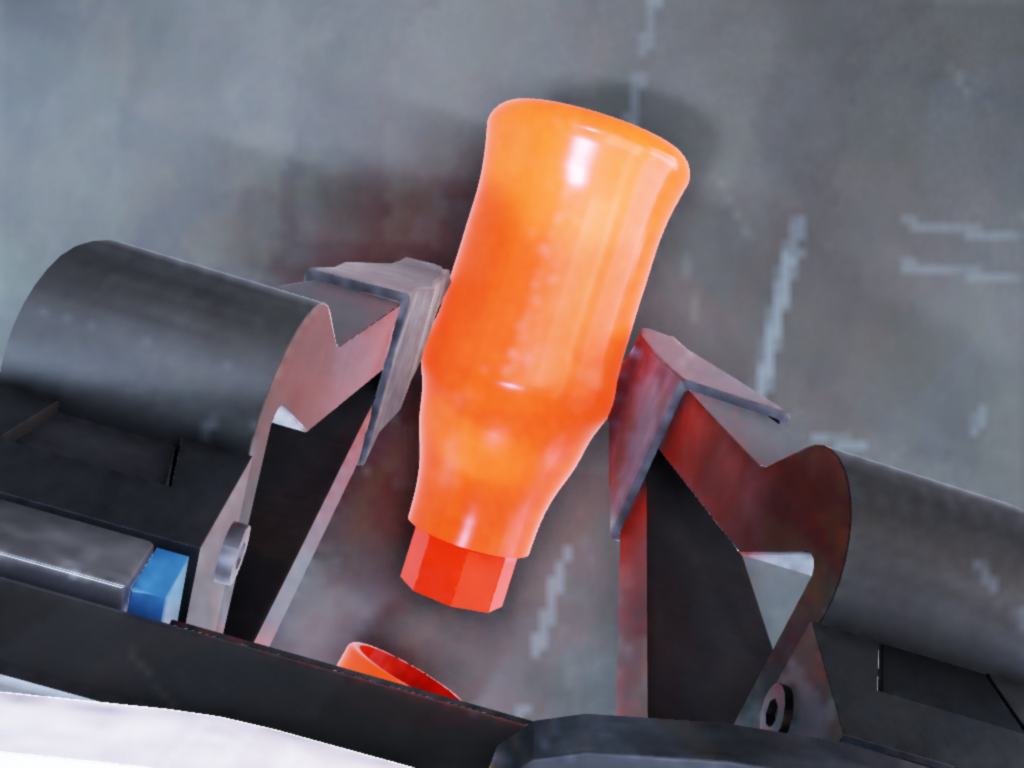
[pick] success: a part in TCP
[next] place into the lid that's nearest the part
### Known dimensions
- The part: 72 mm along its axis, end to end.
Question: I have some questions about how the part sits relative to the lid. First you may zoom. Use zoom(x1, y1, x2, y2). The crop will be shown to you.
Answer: zoom(250, 190, 770, 710)
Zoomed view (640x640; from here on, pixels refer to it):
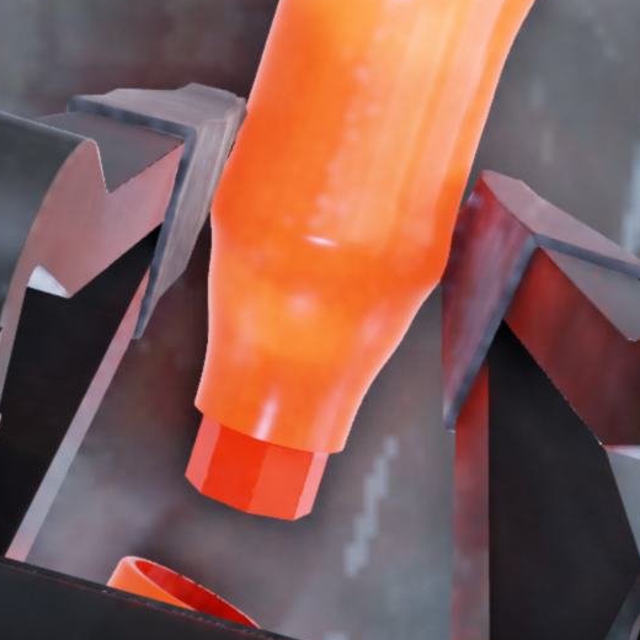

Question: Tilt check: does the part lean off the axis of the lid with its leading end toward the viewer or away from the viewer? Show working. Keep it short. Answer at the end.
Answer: If it were straight, the part would be seen about 86° from end-on
It's seen about 75° from end-on
Its tail end leans 86 - 75 = 11° toward the viewer, so its leading end points away from the viewer
So: Away

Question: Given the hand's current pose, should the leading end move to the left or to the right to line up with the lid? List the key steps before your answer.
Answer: Leading end at [247, 494], lid at [197, 597]
Gap along the axis ≈ 13.3 mm
Pushed straight in, it lands at [192, 592]
Its miss has a component of 6.8 px to the left
Scale that way ≈ 8.36 px/mm
Offset = 6.8 / 8.36 = 0.8 mm
So: Right

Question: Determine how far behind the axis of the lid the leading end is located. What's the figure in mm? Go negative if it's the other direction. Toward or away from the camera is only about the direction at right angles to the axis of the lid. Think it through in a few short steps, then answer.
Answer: Leading end at [247, 494], lid at [197, 597]
Gap along the axis ≈ 13.3 mm
Pushed straight in, it lands at [192, 592]
Its miss has a component of 1.7 px away from the viewer
Scale that way ≈ 1.27 px/mm
Offset = 1.7 / 1.27 = 1.3 mm
So: 1.3

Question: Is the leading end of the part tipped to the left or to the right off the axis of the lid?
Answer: Right

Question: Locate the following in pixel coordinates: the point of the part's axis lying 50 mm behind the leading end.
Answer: [370, 100]

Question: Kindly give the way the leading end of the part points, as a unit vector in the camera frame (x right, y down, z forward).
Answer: [-0.30, 0.95, 0.07]
